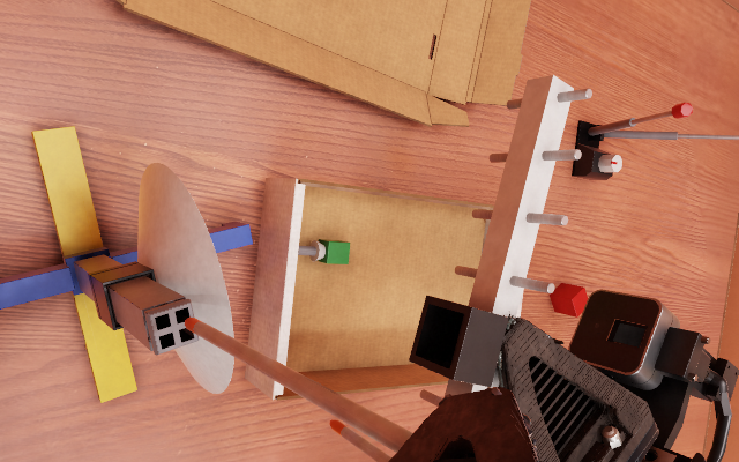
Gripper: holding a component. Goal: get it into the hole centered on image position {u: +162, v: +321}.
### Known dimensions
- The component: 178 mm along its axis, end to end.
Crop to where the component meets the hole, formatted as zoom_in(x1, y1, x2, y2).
zoom_in(130, 250, 250, 370)
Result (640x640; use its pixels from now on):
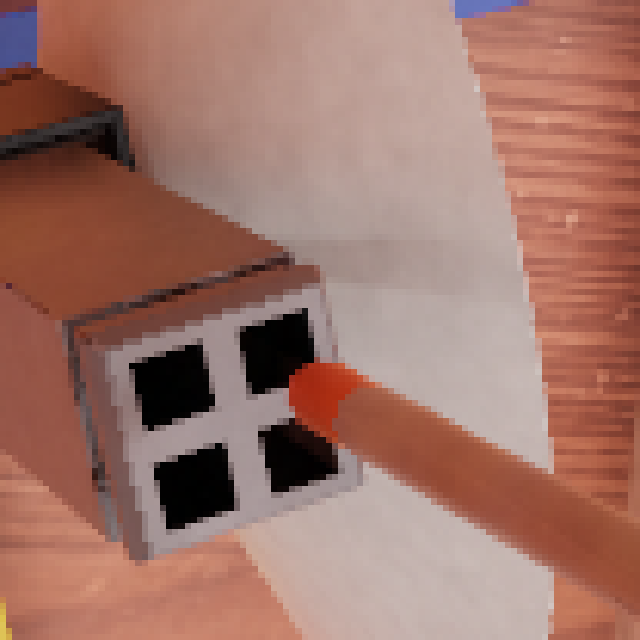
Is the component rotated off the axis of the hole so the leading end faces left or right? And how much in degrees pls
left, 2.2°
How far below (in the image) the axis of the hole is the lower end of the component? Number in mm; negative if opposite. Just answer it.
-3
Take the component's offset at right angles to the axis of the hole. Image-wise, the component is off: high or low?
High
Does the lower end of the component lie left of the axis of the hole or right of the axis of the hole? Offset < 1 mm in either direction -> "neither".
right
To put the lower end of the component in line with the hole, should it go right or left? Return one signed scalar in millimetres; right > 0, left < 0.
-6
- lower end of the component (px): (304, 384)
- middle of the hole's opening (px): (173, 385)
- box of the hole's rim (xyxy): [127, 339, 217, 432]
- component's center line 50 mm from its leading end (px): (561, 527)
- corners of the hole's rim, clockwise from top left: (127, 362), (202, 339), (217, 409), (143, 432)
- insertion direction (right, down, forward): [-0.56, -0.09, 0.83]
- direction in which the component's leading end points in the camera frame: [-0.59, -0.06, 0.81]
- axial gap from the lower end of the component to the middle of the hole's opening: 17 mm
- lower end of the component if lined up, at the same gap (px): (231, 433)
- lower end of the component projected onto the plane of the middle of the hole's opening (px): (243, 339)
